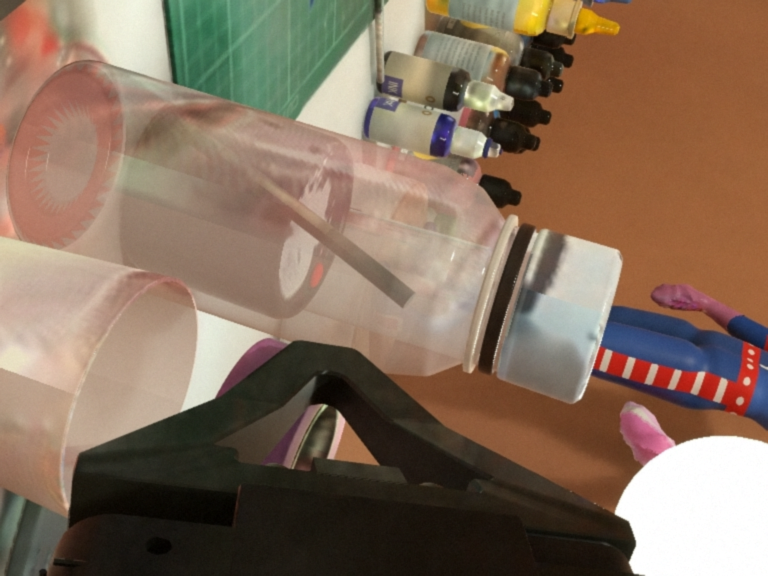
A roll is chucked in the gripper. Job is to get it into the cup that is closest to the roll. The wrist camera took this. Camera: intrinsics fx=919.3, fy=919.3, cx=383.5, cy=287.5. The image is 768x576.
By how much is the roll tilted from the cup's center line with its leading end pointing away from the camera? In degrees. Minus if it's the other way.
1

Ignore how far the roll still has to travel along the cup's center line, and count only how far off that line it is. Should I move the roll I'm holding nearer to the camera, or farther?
I should move it farther.

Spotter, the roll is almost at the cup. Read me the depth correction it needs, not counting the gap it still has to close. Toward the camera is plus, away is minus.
-2 mm

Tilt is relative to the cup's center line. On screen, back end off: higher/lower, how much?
Lower, 2°

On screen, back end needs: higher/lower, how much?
Higher, 2°
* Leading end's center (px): [235, 434]
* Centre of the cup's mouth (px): [137, 400]
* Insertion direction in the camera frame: [-0.94, -0.29, 0.19]

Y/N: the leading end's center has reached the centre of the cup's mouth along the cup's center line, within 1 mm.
No
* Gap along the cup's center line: 24 mm
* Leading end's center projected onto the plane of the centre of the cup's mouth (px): [132, 399]
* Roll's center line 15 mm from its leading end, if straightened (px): [302, 457]
